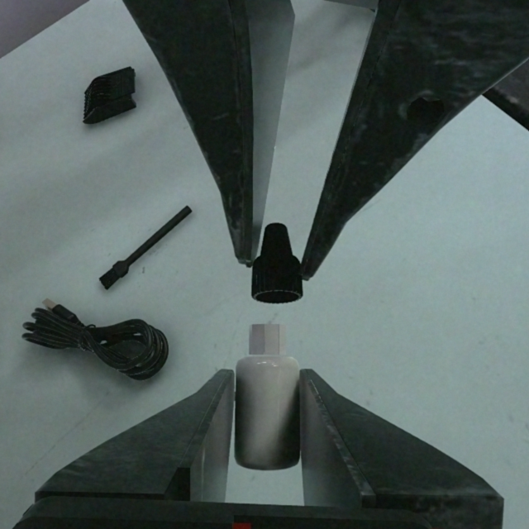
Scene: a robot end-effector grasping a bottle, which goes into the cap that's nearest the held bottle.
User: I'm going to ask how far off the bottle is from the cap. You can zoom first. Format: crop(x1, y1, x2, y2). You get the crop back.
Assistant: crop(130, 230, 350, 450)
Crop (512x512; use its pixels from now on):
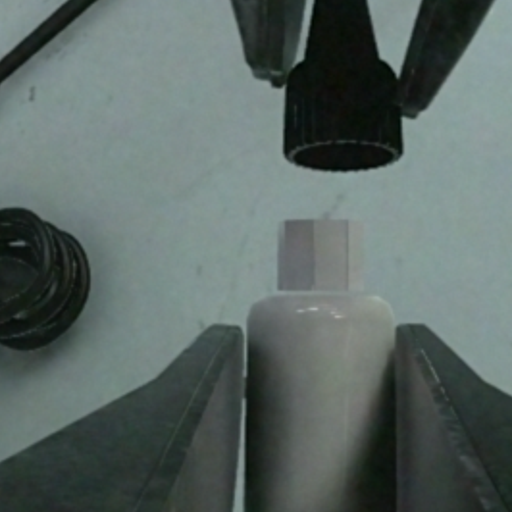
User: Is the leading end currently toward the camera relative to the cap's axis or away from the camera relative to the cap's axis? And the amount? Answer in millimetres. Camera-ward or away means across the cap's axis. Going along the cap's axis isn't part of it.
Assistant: away, 9.3 mm
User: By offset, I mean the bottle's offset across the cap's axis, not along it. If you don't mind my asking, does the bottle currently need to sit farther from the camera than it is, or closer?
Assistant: closer
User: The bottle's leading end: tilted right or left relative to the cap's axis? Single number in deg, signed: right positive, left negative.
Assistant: +0.8
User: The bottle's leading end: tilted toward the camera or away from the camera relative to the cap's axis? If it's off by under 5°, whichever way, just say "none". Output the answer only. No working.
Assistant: toward
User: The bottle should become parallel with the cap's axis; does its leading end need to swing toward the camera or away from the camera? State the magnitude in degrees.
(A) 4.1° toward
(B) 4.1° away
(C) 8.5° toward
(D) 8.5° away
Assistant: D
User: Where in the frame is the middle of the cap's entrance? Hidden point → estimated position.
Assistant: [343, 157]
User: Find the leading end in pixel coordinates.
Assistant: [320, 222]
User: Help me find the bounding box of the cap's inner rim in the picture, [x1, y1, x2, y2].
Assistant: [292, 142, 394, 171]
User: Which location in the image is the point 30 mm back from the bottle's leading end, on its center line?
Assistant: [320, 451]
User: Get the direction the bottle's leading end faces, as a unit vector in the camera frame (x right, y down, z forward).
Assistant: [0.00, -0.98, 0.21]
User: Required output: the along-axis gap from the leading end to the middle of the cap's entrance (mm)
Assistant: 6.5 mm
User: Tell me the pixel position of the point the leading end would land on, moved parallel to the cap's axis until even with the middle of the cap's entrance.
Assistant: [320, 176]
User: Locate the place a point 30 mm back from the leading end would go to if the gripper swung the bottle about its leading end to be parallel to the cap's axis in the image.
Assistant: [322, 453]
